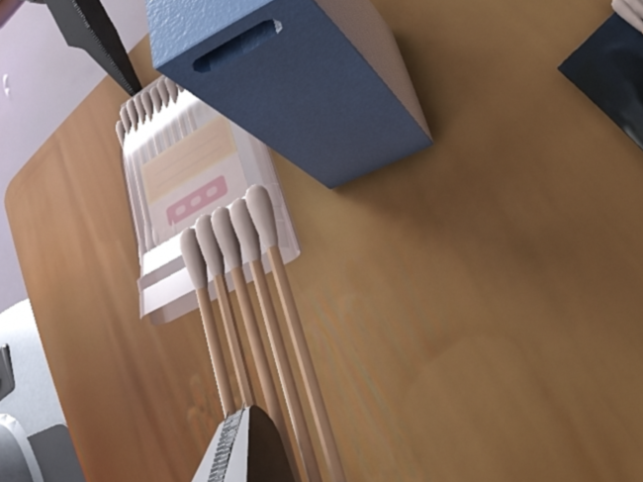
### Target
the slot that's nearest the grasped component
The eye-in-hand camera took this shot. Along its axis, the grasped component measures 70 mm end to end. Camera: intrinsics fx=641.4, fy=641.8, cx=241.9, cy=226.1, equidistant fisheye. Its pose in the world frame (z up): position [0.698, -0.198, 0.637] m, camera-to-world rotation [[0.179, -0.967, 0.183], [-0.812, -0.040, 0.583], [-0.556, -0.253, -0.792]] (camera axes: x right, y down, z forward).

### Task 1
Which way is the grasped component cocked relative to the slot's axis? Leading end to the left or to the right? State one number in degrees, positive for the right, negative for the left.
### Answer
-4
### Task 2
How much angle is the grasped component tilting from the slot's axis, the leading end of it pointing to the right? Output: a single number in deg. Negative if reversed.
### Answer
-4
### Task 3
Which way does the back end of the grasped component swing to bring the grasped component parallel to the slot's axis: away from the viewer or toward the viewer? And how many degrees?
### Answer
away, 5 deg
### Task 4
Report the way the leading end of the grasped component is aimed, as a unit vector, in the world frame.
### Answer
[0.86, 0.50, -0.04]
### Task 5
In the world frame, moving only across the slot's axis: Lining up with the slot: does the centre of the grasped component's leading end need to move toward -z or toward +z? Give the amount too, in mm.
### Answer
+z, 1.5 mm
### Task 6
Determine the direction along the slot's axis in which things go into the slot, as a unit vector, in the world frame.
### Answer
[0.91, 0.41, 0.00]
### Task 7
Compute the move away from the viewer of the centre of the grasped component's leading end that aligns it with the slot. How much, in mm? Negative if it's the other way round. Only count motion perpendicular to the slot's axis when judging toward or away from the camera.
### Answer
-6.8
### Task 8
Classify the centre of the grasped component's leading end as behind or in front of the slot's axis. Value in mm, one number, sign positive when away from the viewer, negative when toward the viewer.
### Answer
+6.8
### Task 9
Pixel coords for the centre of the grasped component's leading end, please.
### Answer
(221, 205)
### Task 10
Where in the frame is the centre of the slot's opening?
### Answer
(236, 47)
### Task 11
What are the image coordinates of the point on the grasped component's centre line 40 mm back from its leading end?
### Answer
(273, 406)
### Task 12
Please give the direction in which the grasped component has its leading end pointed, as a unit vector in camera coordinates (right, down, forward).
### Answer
[-0.23, -0.84, 0.48]
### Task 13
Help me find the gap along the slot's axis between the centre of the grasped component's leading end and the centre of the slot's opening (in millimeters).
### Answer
32.0 mm
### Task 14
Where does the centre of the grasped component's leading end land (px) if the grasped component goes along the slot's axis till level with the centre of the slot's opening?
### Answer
(199, 75)
